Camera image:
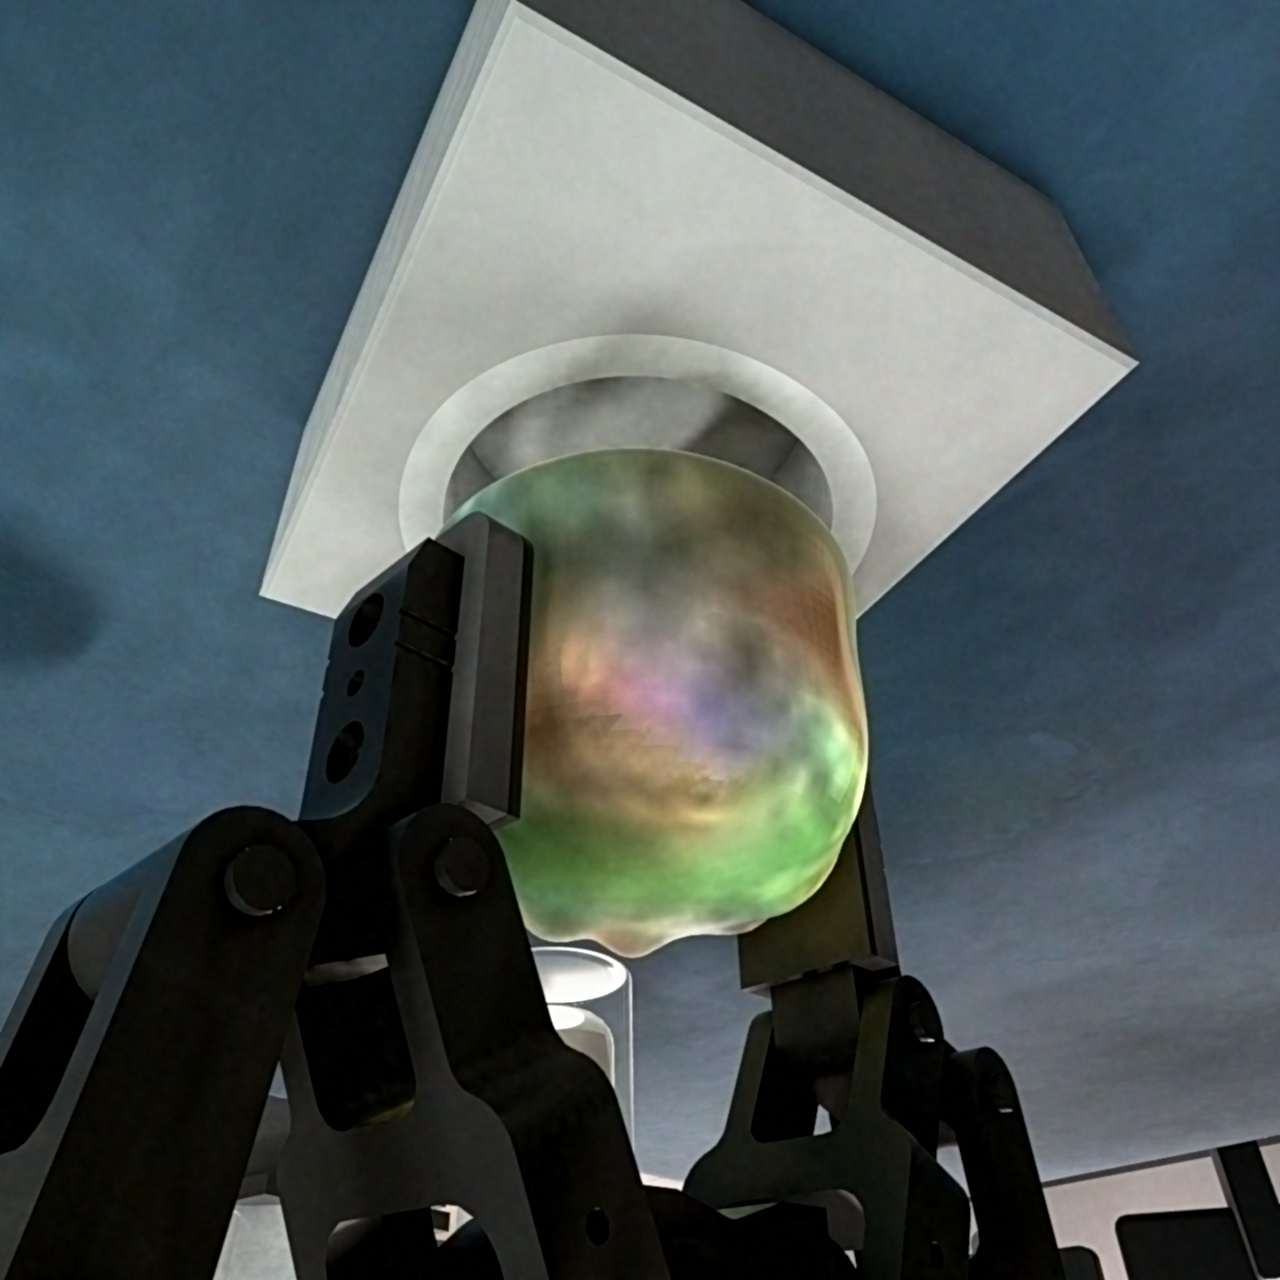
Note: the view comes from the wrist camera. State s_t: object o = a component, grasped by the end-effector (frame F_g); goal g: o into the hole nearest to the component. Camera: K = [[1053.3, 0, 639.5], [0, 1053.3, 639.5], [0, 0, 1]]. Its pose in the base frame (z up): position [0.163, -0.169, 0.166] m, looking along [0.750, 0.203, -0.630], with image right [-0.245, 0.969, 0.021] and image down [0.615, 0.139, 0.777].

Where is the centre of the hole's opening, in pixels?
x=638, y=532
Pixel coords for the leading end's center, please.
x=633, y=586
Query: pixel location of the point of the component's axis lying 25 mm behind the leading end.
x=637, y=734
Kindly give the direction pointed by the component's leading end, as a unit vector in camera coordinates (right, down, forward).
[-0.02, -0.82, 0.57]
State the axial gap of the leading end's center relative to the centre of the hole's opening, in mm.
17.6
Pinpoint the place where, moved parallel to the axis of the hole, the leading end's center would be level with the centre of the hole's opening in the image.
x=632, y=503
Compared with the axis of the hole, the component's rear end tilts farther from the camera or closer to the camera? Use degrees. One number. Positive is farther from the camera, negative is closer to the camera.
4.2
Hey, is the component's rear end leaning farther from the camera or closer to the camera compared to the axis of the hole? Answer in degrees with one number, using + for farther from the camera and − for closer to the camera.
4.2
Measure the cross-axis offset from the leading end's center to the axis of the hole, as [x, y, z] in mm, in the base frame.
[5.9, 2.5, 0.0]
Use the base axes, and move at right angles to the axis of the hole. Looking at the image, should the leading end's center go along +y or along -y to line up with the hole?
+y
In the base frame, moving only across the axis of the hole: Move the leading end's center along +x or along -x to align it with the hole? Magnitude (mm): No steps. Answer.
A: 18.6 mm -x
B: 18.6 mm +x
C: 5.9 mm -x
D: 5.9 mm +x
D
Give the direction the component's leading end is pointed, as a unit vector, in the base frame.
[-0.07, -0.02, -1.00]
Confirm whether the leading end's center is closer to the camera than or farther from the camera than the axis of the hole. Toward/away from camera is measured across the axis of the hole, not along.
closer
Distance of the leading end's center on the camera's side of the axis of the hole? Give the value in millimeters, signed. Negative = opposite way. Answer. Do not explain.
6.4
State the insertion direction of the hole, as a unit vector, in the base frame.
[0.00, 0.00, -1.00]
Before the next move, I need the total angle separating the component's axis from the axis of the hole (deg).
4.2
